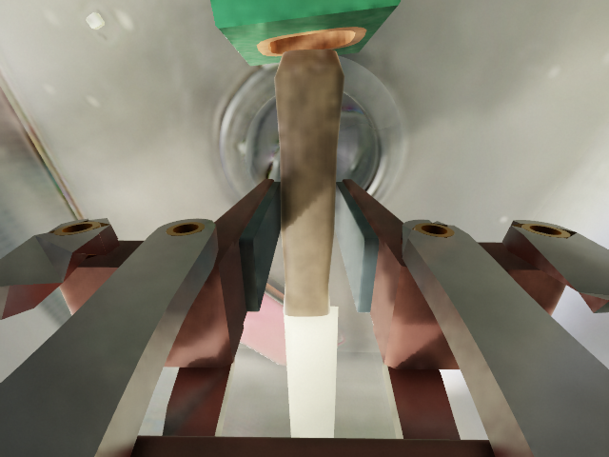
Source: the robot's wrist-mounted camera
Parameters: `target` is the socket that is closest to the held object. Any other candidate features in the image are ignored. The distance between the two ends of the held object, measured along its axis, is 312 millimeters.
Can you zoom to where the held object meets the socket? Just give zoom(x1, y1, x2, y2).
zoom(140, 0, 470, 330)
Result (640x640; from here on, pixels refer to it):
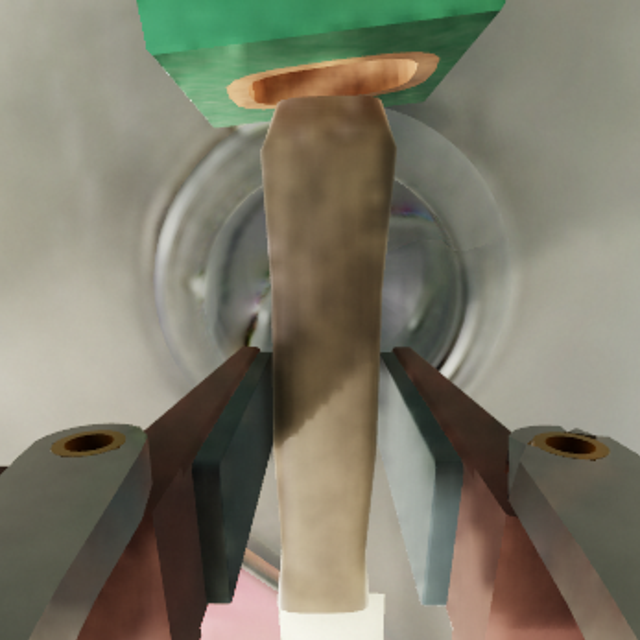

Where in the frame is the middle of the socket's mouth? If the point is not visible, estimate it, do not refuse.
(331, 84)

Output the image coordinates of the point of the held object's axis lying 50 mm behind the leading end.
(326, 377)

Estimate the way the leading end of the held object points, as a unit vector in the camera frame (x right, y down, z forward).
[0.01, -0.94, -0.34]

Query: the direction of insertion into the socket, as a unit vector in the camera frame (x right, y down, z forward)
[-0.11, -0.91, -0.39]

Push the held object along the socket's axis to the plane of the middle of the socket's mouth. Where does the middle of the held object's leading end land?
(328, 89)

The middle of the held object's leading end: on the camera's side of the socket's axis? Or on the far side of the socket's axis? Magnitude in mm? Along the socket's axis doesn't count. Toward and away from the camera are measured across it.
far side, 2.9 mm

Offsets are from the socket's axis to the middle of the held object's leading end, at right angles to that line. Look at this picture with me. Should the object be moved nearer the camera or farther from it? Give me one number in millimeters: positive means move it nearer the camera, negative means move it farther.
+2.9 mm

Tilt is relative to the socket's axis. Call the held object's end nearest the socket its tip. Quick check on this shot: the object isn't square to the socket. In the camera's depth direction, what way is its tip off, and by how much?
Away from the camera, 4°

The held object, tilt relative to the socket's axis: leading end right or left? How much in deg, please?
right, 6°

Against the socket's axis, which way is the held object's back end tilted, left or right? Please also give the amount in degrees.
left, 6°
